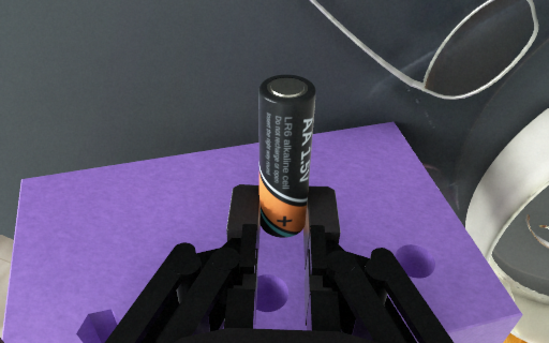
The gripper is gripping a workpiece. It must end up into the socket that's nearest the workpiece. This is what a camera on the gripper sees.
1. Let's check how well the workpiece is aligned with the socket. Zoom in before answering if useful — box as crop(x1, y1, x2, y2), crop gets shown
crop(100, 23, 420, 343)
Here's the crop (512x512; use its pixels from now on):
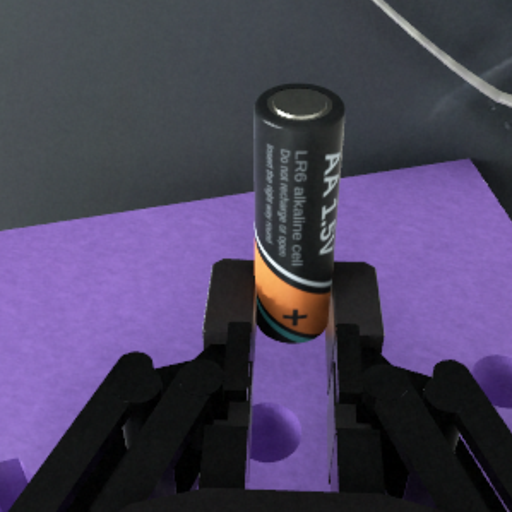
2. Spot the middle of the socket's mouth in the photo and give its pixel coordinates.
(267, 431)
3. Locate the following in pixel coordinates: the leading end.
(291, 323)
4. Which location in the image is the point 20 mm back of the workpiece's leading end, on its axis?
(294, 243)
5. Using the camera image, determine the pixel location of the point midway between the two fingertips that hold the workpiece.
(292, 278)
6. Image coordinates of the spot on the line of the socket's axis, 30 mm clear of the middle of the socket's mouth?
(269, 347)
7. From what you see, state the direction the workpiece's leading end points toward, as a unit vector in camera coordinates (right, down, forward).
[-0.02, 0.77, 0.64]
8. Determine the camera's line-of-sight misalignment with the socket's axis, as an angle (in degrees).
32
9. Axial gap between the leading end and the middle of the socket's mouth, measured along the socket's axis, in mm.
34 mm
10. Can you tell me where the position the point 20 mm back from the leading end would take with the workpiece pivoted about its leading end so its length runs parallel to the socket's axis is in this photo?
(295, 250)
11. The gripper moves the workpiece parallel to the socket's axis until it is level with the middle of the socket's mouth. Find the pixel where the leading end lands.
(286, 420)
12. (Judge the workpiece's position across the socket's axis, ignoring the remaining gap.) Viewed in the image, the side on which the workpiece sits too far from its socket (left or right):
Right
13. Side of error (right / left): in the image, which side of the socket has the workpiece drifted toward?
Right
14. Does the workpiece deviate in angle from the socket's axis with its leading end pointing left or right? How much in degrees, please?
1° right
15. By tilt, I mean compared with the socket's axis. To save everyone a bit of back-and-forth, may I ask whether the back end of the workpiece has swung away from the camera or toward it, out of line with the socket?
Away
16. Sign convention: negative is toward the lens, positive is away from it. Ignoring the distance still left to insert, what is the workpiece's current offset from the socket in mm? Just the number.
3
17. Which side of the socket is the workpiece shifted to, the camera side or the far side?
The far side, 3 mm.
